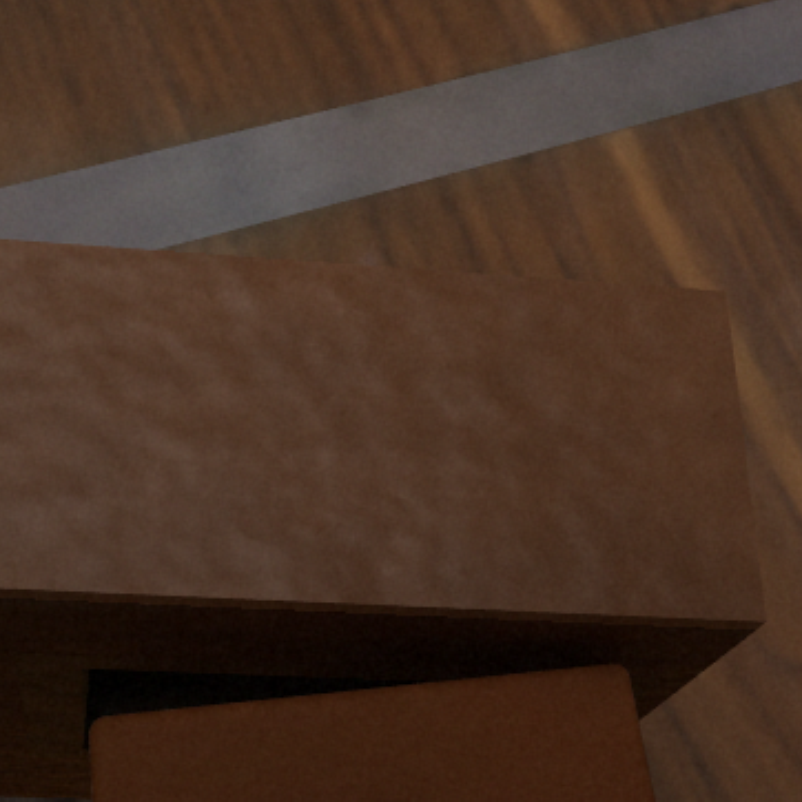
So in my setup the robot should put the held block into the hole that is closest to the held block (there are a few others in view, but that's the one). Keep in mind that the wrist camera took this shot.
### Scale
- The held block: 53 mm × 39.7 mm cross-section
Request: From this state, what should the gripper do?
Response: Swing the held block's back end 8° left, pivoting on its leading end. Move the held block 2.8 mm left and 17.5 mm away from the camera. Then push it straight in.
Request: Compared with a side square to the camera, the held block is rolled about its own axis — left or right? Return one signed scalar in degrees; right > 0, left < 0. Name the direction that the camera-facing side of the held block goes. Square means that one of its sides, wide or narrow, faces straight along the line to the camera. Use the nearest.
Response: 9
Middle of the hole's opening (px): (317, 721)
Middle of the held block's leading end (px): (342, 735)
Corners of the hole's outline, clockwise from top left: (81, 668), (588, 687), (505, 763), (82, 750)
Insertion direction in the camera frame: [0.00, -0.86, 0.52]
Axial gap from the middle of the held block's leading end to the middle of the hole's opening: 5.3 mm
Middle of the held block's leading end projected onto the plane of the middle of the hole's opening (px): (343, 684)
